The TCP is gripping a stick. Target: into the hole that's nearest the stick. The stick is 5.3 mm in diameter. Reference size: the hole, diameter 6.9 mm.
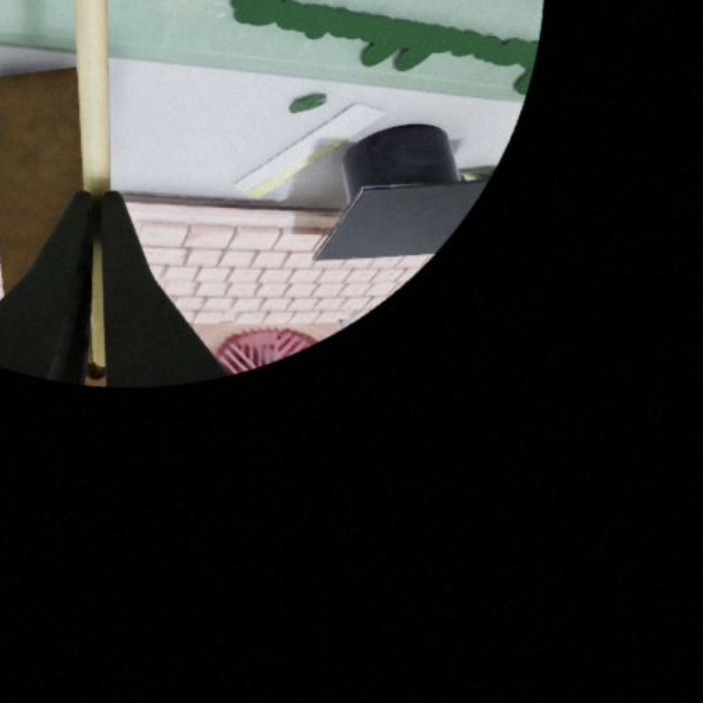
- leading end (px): (103, 359)
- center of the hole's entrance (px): (95, 368)
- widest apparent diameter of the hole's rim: 24 px
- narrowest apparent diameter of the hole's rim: 22 px
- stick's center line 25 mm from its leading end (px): (101, 305)
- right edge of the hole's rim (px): (107, 368)
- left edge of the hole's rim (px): (83, 368)
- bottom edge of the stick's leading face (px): (103, 367)
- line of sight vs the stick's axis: 31°
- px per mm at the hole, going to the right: 3.4
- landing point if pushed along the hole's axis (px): (103, 374)
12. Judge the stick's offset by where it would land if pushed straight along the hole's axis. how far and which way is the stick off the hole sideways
2.1 mm right
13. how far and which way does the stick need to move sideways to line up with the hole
2.1 mm left
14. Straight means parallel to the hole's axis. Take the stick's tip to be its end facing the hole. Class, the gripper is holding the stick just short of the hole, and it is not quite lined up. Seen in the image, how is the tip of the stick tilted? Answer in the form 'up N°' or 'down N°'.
down 18°
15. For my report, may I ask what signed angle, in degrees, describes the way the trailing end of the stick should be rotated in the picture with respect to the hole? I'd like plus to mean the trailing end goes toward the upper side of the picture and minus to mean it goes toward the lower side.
-18°
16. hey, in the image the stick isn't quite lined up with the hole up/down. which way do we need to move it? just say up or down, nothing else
up
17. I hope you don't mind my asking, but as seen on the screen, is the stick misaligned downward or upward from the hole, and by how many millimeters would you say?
Downward, 1.8 mm
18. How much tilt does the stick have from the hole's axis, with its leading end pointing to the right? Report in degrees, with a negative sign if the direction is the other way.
1
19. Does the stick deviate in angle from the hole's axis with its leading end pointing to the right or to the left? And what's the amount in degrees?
1° right
